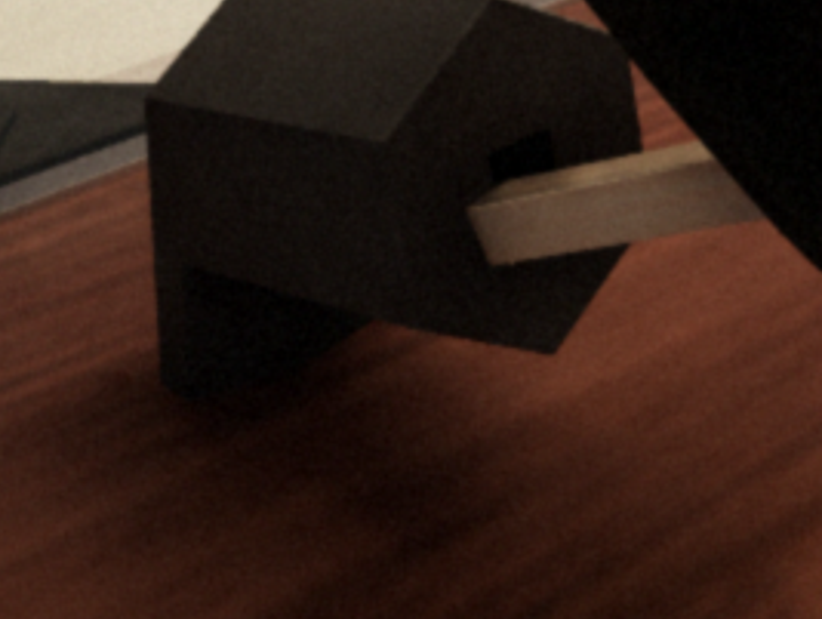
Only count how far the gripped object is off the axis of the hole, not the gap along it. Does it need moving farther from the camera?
Yes.
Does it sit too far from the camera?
No.
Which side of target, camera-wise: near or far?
Near.
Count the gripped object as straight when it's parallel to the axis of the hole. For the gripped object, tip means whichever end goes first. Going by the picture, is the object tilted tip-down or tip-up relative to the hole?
tip-down
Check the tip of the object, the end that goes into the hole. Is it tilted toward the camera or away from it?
Away from it
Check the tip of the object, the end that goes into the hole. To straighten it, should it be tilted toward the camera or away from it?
Toward the camera
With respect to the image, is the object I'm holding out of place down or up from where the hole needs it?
down
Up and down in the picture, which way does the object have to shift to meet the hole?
Up
